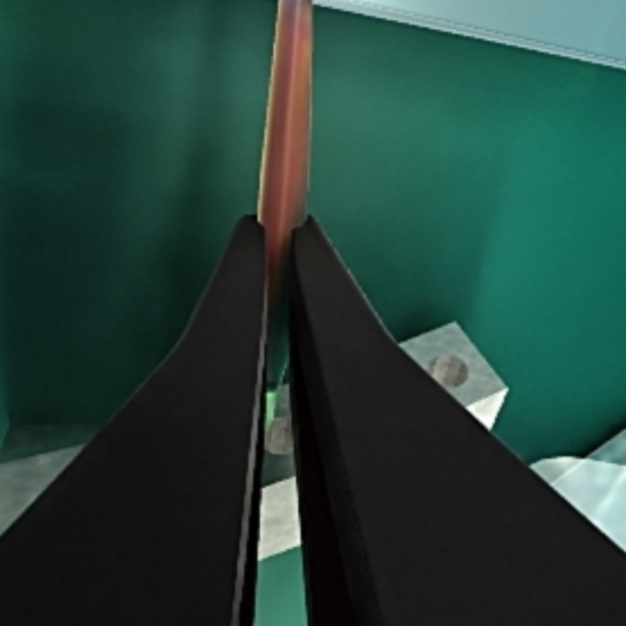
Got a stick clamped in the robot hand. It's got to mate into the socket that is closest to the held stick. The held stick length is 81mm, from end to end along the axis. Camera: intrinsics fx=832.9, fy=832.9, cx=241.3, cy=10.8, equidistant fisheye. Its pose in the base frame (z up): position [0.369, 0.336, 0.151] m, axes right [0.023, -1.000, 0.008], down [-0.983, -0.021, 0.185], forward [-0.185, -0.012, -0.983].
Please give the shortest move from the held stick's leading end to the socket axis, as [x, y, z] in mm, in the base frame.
[0.1, -2.5, -0.2]
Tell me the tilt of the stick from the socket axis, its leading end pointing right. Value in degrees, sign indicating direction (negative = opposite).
0
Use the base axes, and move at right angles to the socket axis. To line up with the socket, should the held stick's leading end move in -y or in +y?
-y
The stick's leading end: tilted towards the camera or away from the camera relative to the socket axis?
Towards
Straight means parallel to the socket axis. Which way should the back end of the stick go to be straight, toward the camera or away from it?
Toward the camera, by 2°.
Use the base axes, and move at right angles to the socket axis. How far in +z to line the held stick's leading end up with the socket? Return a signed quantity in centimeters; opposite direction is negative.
0.0
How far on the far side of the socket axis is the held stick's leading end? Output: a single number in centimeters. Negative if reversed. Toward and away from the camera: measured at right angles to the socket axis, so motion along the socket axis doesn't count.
-0.1
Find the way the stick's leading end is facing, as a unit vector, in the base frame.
[-0.96, 0.00, -0.29]
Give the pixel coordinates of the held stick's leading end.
(266,430)
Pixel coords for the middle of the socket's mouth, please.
(280,435)
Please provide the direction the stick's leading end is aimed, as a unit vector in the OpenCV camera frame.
[-0.02, 0.89, 0.46]
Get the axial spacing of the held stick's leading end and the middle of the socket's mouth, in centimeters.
0.2 cm
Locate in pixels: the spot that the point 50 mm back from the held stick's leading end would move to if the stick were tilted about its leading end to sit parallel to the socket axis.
(283,217)
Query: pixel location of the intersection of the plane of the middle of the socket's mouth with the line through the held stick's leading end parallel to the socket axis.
(265,436)
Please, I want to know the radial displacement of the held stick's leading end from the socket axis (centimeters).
0.2 cm
